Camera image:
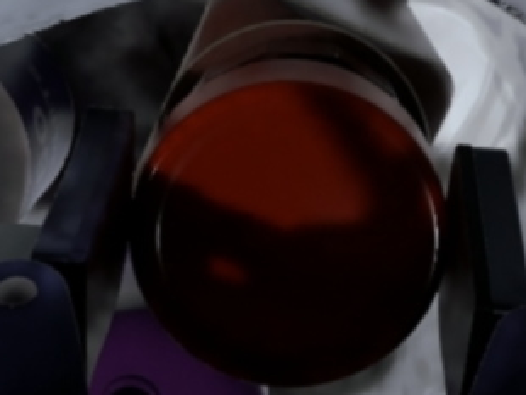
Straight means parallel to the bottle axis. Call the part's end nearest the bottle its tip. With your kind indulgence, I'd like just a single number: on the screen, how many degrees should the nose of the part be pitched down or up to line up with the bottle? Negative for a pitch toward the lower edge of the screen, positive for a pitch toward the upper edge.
-2°
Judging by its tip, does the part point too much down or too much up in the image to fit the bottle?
up
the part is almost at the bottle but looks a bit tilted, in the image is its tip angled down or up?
its tip is angled up.
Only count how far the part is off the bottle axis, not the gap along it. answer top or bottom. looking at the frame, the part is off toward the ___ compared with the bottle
bottom
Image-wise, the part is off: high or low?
Low
